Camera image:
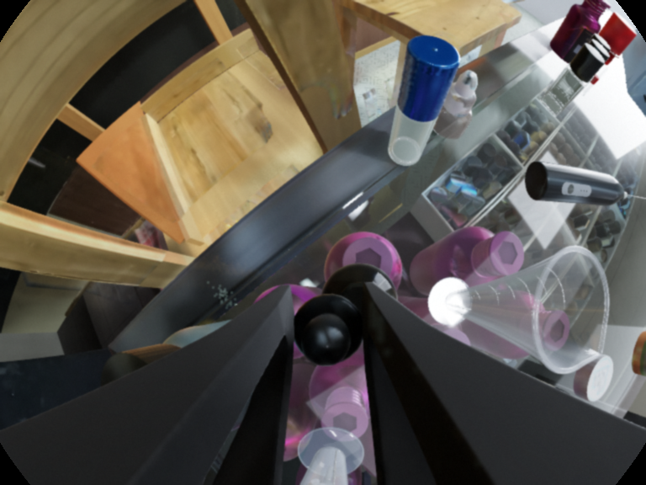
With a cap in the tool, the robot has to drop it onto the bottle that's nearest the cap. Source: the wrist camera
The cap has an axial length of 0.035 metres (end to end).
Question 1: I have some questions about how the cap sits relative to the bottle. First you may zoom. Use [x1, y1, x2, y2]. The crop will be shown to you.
[240, 230, 400, 390]
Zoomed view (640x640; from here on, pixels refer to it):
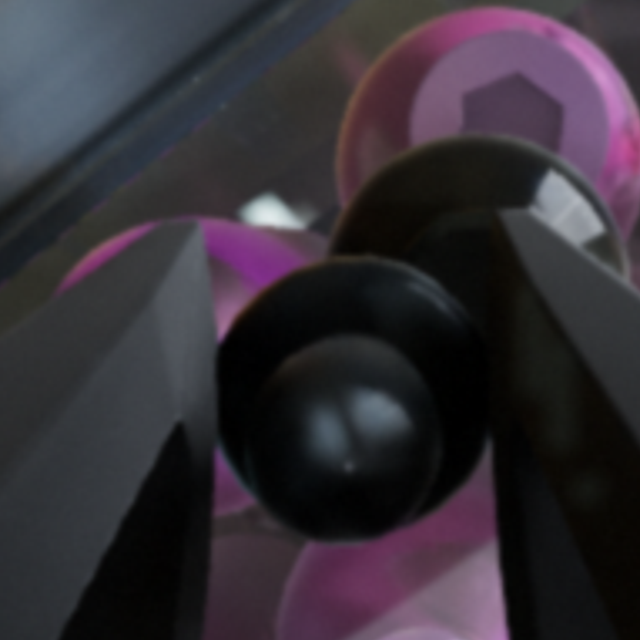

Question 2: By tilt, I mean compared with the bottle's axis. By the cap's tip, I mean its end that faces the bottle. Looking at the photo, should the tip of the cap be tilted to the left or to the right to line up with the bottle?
To the right.

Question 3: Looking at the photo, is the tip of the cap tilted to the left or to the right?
To the left.

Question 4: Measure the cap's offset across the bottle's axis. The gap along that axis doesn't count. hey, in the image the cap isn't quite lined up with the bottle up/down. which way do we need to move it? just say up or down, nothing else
up

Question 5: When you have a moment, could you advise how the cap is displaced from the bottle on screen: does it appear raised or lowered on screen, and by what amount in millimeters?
Lowered, 6.6 mm

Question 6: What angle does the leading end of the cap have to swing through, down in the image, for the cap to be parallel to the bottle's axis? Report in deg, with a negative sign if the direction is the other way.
0.3

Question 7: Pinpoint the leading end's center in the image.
(356, 380)

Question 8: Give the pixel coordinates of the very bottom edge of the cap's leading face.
(356, 502)

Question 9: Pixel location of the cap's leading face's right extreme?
(483, 379)

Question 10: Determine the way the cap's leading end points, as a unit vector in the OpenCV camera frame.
[0.05, 0.17, 0.98]

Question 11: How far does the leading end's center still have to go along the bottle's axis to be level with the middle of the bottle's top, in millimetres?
Can't tell exactly when looking along the axis: probably 0 to 5 mm. A look from the side would settle it.

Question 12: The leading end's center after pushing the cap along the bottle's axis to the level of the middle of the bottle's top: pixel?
(359, 375)

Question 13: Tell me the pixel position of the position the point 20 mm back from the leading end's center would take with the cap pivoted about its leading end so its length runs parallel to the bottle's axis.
(328, 419)
